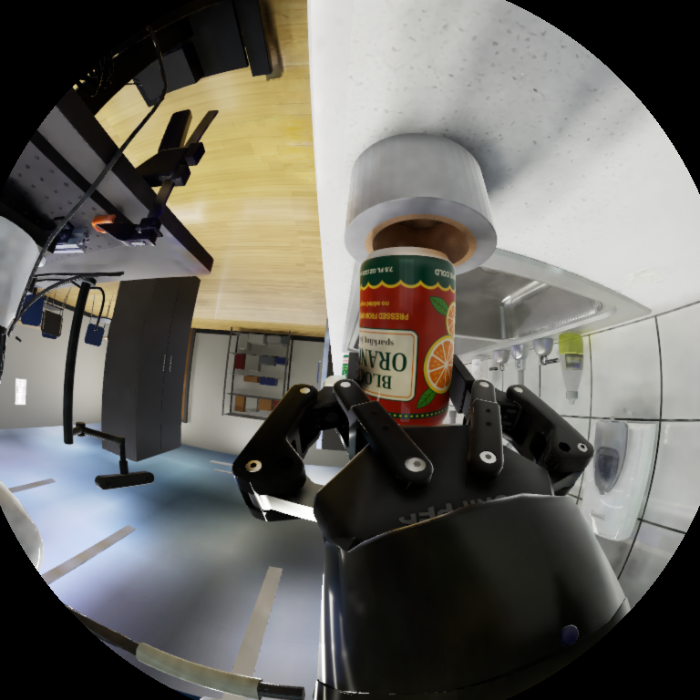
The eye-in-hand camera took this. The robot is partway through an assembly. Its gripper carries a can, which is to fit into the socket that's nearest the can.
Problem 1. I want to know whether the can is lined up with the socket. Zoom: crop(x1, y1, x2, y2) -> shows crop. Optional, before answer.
crop(150, 90, 580, 520)
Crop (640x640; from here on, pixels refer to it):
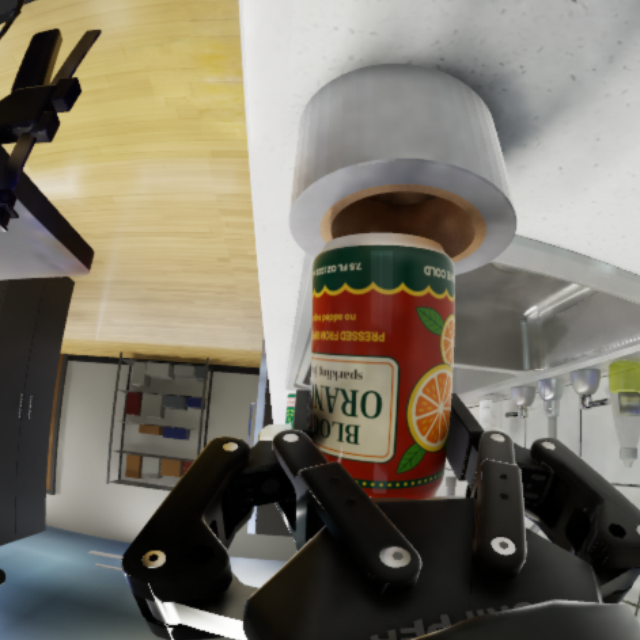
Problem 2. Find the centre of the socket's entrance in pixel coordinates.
(403, 235)
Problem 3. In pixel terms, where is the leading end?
(383, 247)
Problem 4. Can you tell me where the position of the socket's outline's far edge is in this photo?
(402, 266)
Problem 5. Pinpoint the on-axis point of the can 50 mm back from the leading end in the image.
(382, 368)
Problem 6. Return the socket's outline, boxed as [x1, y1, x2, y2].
[331, 191, 475, 266]
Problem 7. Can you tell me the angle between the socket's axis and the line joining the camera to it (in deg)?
59 deg
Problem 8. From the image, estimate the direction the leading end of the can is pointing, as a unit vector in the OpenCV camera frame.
[0.02, -0.99, -0.12]
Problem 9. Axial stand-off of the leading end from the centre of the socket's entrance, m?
0.0100 m
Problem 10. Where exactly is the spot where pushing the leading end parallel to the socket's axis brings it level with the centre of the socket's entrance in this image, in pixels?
(383, 226)
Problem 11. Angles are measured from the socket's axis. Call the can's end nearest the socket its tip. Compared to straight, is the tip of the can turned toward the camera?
Yes
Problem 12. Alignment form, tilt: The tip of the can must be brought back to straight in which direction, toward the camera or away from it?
The tip must be brought back 16° away from the camera.
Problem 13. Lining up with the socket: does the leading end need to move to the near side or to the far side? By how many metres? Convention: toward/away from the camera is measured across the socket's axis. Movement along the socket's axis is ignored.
far side, 0.0067 m
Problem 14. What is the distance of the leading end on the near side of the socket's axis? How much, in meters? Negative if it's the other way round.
0.0067
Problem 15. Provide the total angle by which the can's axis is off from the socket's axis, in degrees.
16 deg
